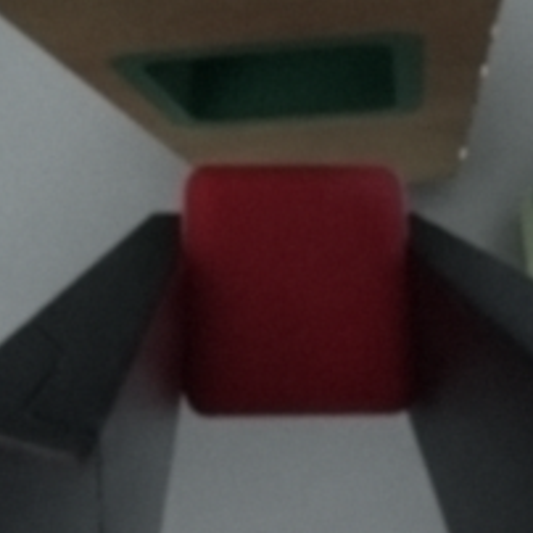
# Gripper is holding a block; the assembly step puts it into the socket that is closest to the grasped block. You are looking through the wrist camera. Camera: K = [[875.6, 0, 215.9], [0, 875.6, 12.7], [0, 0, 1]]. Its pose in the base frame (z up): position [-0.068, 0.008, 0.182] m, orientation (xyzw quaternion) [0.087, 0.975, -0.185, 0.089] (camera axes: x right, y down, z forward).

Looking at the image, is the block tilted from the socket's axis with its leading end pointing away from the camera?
No

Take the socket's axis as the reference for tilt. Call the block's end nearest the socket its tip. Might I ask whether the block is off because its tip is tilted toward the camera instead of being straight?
Yes

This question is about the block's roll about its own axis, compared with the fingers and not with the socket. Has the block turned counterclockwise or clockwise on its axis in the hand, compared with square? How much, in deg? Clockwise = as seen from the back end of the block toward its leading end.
3° clockwise

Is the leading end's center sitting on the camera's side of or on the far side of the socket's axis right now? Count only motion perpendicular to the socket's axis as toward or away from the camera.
Far side

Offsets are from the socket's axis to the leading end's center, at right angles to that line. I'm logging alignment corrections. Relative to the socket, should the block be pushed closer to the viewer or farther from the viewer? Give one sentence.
It should be pushed closer to the viewer.

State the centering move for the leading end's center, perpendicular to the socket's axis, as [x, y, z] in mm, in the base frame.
[-0.6, 0.1, 3.1]

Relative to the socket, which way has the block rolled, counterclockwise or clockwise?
Clockwise

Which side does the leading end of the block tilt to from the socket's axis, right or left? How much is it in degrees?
1° right

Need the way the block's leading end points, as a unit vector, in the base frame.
[-0.15, -0.98, 0.08]

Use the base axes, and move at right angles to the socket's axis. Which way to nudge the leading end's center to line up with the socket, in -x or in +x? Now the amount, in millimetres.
1 mm -x

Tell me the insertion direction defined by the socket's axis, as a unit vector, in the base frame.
[-0.12, -0.99, 0.00]

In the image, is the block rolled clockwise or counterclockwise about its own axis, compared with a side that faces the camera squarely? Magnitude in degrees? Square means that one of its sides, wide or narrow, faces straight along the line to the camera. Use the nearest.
8° clockwise
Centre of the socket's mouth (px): (279, 88)
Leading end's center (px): (281, 173)
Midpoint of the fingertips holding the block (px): (264, 253)
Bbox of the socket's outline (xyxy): [135, 41, 397, 123]
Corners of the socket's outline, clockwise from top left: (135, 62), (392, 41), (397, 109), (195, 123)
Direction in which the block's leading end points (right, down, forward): [0.00, -0.96, 0.27]
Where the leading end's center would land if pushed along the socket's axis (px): (278, 95)
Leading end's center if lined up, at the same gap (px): (283, 168)
